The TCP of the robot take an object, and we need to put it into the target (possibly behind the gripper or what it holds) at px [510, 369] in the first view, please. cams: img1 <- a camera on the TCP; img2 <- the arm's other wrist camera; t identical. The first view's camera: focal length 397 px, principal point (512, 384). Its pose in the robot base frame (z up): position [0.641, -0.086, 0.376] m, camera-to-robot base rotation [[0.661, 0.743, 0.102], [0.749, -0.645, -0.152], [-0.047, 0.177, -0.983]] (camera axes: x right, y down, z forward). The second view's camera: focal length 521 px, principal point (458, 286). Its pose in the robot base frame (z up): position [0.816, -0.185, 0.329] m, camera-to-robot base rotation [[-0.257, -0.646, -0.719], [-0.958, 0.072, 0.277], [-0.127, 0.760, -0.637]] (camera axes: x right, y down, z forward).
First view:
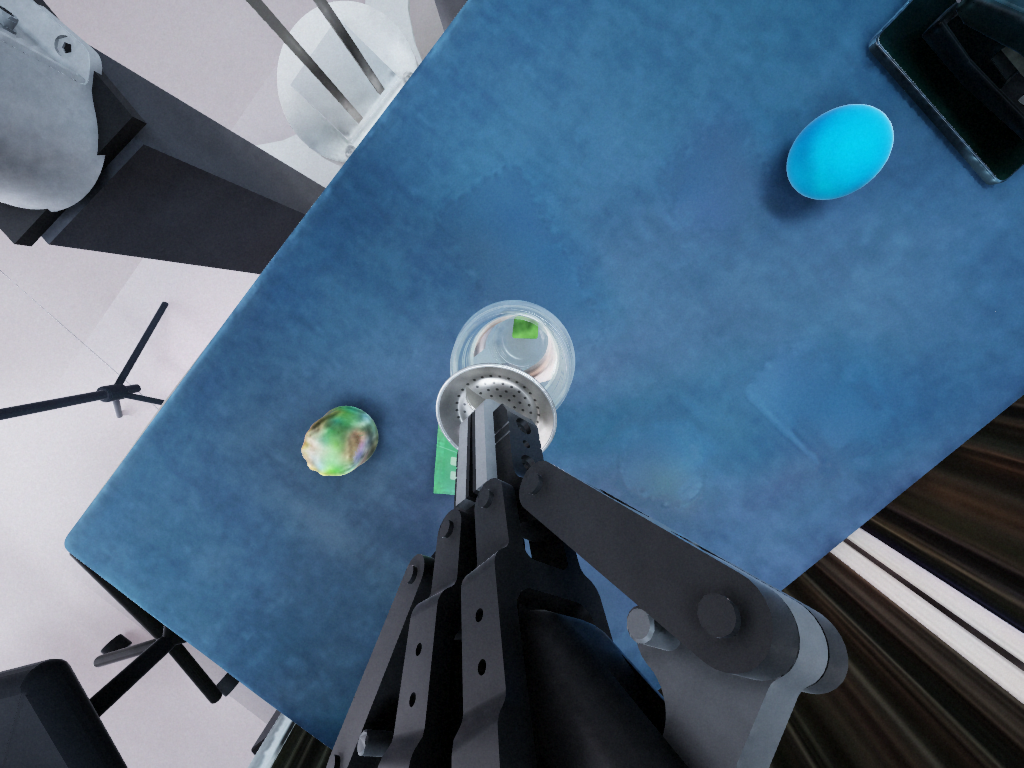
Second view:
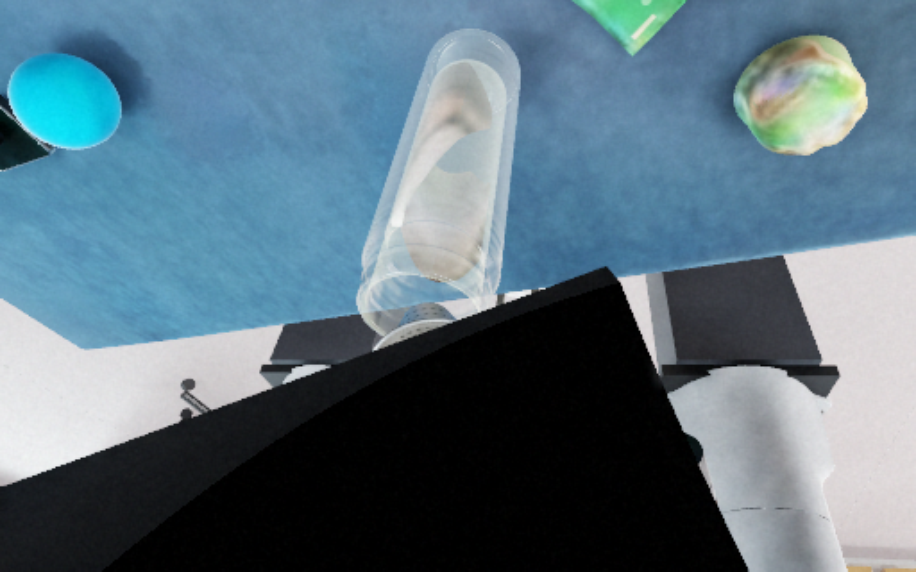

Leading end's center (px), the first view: (506, 383)
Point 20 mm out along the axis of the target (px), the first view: (508, 377)
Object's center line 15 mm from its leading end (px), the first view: (500, 401)
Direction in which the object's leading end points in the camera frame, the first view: [0.15, -0.49, 0.86]
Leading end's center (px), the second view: (427, 321)
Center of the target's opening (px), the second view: (421, 314)
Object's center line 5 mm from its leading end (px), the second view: (427, 329)
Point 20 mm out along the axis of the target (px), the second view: (412, 355)
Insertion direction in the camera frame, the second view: [0.13, -0.76, 0.64]
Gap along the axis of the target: 6.1 mm
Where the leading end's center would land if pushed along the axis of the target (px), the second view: (429, 310)
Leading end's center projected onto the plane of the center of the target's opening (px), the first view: (507, 381)
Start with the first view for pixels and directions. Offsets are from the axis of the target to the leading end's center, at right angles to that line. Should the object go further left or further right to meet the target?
right
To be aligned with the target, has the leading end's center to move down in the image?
No
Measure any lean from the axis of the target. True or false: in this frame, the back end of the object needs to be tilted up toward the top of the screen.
True
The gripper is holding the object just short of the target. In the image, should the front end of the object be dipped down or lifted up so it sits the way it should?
down
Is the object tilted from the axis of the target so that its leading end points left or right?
Right
